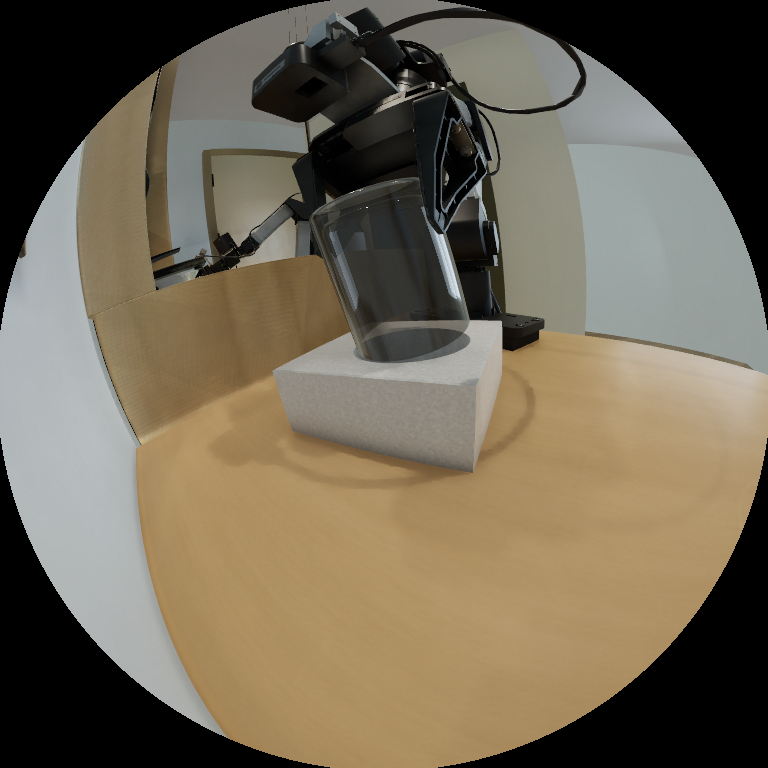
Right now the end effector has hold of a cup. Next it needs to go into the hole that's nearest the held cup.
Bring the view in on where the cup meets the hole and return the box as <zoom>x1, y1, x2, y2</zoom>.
<zoom>290, 140, 580, 430</zoom>
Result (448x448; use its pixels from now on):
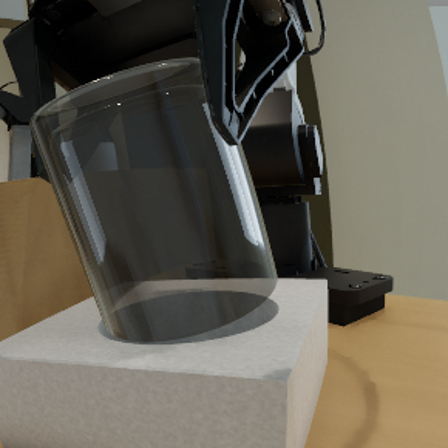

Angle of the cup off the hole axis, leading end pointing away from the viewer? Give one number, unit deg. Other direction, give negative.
10

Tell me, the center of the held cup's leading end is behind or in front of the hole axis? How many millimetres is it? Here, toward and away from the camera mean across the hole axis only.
Hard to tell from this view: somewhere between 6.0 mm in front and 5.0 mm behind. A closer look or another angle would help.

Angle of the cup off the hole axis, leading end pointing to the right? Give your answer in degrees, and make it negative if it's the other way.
9

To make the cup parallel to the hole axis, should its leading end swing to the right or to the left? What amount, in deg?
Left, 9 deg
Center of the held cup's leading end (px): (188, 292)
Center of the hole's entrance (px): (187, 312)
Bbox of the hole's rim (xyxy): [98, 290, 279, 344]
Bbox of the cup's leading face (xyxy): [104, 257, 277, 342]
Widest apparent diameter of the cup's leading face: 179 px
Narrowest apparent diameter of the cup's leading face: 72 px
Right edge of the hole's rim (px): (276, 303)
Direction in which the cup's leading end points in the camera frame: [0.32, 0.79, 0.53]
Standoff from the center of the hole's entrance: 9.4 mm
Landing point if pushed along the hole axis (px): (191, 315)
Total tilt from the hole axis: 14 deg
